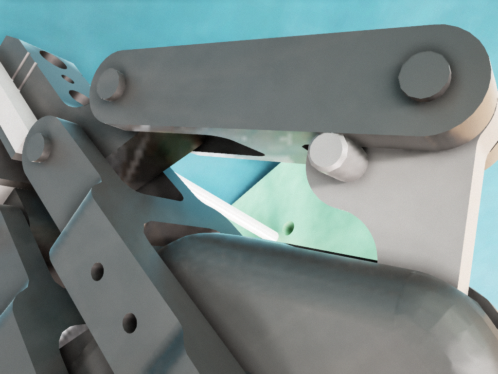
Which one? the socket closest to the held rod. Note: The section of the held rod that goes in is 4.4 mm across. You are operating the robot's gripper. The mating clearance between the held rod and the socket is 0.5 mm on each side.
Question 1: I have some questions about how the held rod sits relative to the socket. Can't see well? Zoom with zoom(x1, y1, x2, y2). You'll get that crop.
zoom(200, 180, 320, 300)
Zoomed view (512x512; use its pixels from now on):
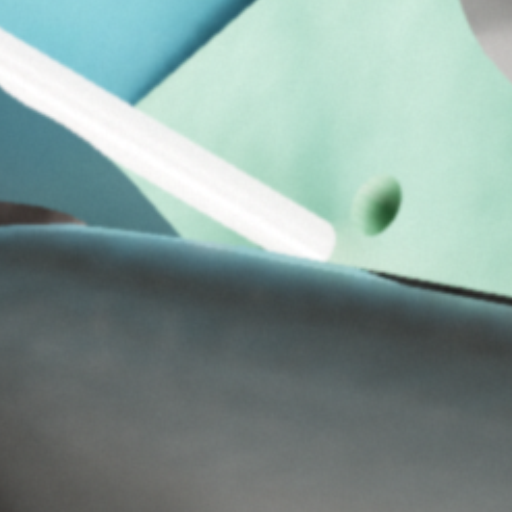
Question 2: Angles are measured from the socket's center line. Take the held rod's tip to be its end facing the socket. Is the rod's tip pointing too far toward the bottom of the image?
Yes
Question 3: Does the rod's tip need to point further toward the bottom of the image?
No
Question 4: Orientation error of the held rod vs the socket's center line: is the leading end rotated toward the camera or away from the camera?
toward
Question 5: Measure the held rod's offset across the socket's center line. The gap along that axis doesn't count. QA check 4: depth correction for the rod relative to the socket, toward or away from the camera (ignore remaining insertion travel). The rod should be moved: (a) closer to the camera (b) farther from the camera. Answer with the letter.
a
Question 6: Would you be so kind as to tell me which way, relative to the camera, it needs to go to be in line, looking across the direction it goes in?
Toward the camera
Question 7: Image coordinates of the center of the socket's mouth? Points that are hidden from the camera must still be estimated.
[375, 204]
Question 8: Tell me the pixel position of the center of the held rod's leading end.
[320, 249]
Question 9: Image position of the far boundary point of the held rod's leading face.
[307, 242]
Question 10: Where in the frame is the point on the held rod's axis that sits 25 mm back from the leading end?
[82, 109]
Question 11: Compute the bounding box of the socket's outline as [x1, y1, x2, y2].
[350, 173, 401, 236]
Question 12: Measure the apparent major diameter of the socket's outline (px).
67 px
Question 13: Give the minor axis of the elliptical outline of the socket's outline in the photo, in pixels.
45 px
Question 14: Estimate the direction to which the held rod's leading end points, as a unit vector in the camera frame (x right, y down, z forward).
[0.74, 0.47, 0.48]
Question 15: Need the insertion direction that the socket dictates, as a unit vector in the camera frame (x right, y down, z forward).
[0.70, 0.40, 0.59]
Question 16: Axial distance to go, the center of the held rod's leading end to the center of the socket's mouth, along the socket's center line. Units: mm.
0 mm
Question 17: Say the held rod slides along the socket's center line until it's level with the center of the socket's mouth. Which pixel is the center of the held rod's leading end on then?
[322, 250]
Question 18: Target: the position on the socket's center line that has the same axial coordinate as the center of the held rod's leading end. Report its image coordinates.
[373, 203]
